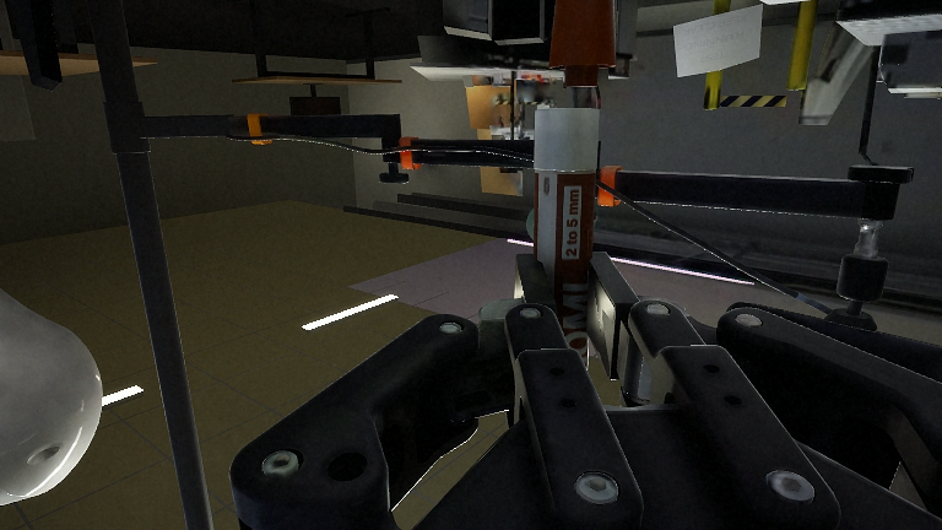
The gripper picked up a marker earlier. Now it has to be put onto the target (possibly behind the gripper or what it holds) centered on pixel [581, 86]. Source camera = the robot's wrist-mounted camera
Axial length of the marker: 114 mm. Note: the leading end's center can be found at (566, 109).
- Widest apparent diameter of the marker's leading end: 64 px
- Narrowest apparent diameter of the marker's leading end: 3 px
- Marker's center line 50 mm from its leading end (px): (561, 281)
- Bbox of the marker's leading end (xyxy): [534, 107, 599, 110]
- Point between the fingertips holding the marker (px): (558, 283)
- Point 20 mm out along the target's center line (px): (578, 157)
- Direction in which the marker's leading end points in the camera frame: [-0.01, -0.97, -0.23]

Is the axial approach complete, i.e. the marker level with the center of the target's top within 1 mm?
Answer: No
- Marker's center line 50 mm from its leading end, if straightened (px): (561, 279)
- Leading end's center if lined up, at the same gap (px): (580, 109)
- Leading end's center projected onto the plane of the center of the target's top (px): (567, 86)

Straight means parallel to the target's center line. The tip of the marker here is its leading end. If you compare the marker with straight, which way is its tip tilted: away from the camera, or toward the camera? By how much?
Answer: Away from the camera, 2.9 degrees

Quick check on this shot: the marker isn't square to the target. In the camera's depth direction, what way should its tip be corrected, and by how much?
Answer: Toward the camera, 2.9°
